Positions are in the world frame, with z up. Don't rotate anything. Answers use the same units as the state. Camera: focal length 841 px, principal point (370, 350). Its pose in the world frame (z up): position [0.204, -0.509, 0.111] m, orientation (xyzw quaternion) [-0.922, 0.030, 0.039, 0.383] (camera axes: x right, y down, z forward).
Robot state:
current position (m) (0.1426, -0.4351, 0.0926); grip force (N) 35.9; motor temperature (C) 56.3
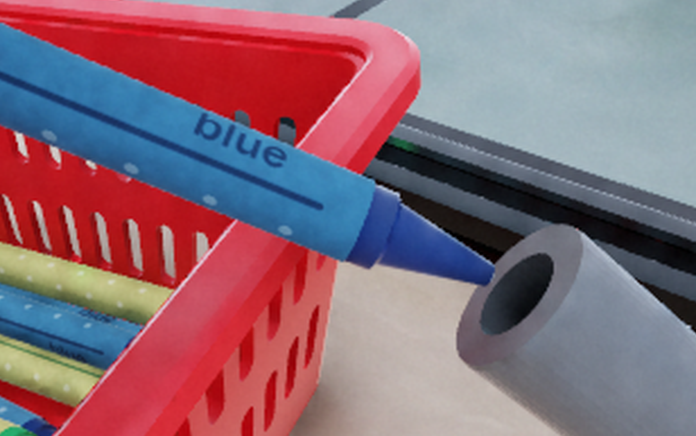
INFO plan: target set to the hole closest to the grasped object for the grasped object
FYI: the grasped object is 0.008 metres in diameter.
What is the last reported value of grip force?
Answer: 35.9 N
